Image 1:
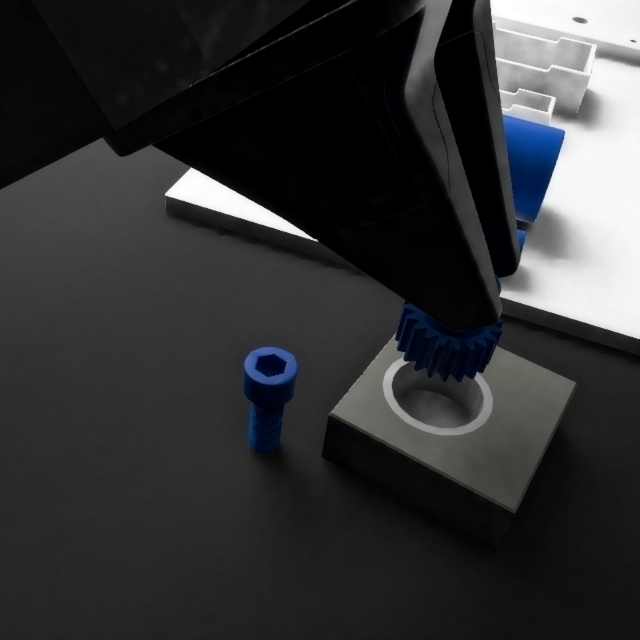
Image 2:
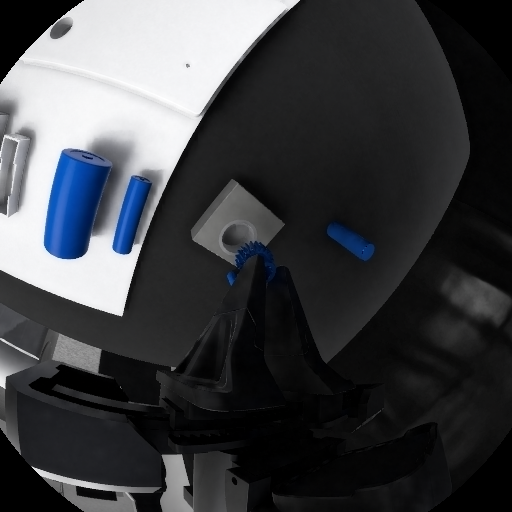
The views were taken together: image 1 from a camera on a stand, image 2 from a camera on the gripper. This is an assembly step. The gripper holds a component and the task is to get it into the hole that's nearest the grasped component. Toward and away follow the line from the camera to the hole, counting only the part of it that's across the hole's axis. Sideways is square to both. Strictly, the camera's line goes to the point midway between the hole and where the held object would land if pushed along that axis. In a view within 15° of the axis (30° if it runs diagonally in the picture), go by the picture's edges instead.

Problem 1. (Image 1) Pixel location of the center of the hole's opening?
(437, 391)
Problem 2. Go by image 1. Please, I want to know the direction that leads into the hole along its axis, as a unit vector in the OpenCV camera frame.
[-0.11, 0.74, 0.67]
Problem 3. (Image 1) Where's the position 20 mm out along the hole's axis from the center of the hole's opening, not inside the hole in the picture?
(456, 334)
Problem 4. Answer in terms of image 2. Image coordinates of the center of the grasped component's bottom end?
(251, 256)
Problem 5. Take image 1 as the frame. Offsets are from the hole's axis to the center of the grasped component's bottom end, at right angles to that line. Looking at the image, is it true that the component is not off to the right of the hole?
Yes
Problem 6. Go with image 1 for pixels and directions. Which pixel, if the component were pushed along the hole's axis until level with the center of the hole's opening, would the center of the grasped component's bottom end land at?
(425, 402)
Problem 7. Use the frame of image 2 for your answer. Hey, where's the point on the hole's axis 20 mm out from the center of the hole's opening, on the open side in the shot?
(247, 251)
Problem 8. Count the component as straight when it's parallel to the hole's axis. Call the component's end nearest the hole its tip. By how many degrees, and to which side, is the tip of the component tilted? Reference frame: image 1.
2° to the left
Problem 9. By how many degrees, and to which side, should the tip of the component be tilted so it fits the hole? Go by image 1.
2° to the right
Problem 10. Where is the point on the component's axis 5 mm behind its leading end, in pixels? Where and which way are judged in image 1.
(447, 330)
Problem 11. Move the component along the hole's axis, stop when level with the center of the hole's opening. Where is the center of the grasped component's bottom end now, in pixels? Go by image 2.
(242, 243)
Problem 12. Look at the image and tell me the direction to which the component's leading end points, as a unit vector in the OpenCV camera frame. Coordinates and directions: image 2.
[-0.37, -0.46, 0.81]
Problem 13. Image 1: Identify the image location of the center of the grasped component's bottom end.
(442, 346)
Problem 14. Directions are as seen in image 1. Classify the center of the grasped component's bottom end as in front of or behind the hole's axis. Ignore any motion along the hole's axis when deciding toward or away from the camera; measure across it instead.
in front
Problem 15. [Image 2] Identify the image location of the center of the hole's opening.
(238, 238)
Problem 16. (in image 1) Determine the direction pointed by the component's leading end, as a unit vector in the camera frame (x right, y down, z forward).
[-0.14, 0.72, 0.68]
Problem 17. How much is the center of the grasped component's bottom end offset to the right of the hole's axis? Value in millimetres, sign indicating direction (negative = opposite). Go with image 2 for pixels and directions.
0.7
